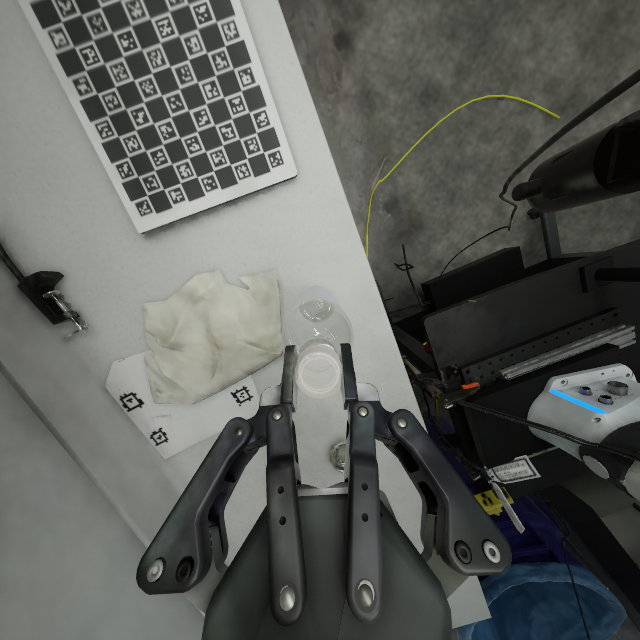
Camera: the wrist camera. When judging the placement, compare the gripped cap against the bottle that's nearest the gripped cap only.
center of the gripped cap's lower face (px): (318, 366)
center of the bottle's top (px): (318, 358)
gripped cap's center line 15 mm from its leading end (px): (319, 373)
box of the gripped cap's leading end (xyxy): [296, 344, 340, 387]
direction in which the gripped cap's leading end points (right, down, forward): [-0.02, -0.08, 1.00]
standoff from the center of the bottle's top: 12.5 mm
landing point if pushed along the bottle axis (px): (318, 359)
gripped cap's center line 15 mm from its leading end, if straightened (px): (319, 376)
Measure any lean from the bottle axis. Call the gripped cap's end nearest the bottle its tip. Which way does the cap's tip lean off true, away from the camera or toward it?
Away
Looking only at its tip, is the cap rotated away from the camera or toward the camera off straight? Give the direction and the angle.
Away from the camera, 8°
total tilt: 8 degrees
